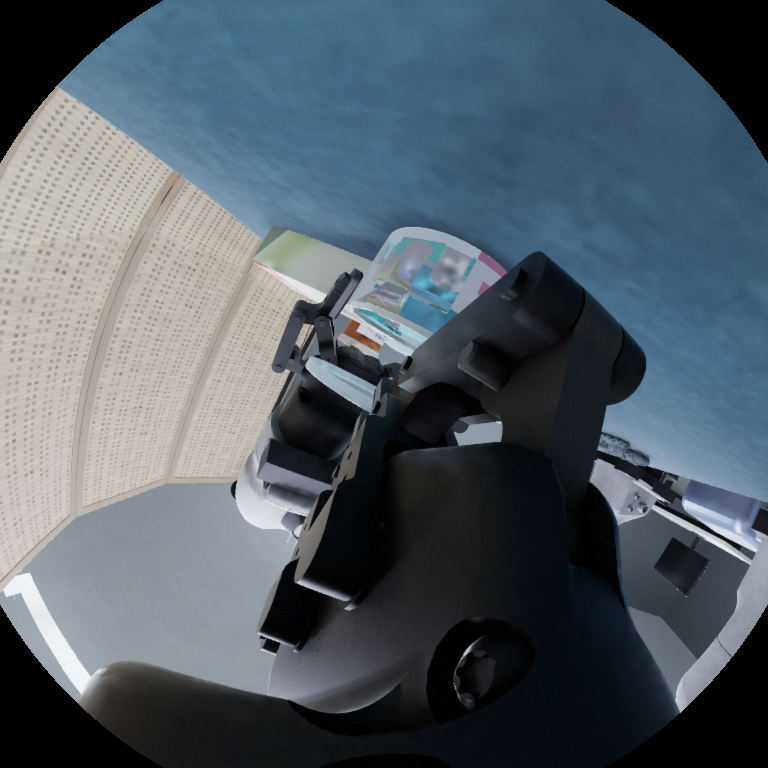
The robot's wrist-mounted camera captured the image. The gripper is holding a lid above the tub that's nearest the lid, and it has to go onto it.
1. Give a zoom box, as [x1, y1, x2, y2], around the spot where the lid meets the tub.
[260, 250, 570, 560]
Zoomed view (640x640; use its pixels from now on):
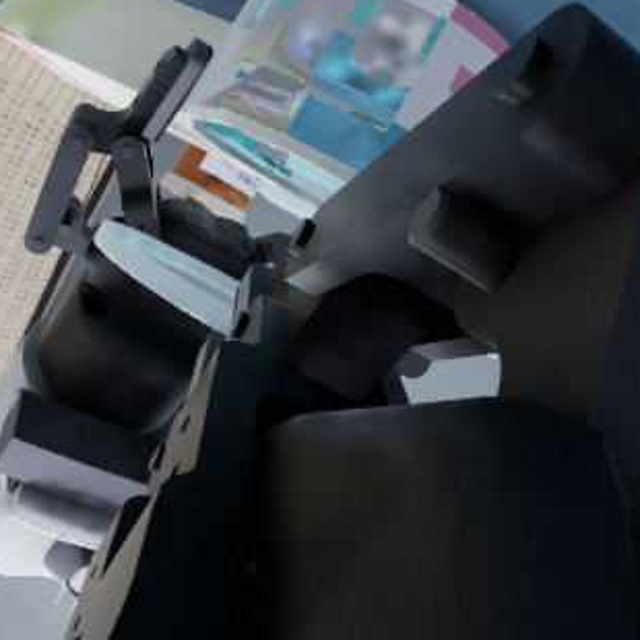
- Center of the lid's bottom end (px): (257, 302)
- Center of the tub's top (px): (319, 193)
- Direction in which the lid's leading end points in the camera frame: [0.48, -0.87, -0.04]
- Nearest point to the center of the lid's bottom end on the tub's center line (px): (259, 302)
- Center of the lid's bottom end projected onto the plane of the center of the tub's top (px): (318, 190)

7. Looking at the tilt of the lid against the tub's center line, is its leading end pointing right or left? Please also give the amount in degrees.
0.4° right

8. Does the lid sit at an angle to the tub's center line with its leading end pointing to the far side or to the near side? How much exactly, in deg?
0.7° to the far side

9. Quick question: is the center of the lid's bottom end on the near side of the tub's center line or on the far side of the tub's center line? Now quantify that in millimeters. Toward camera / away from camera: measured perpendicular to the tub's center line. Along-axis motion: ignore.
Unclear from this view: probably between 9.0 mm to the near side and 14.0 mm to the far side. I'd look again from closer, or from another side.
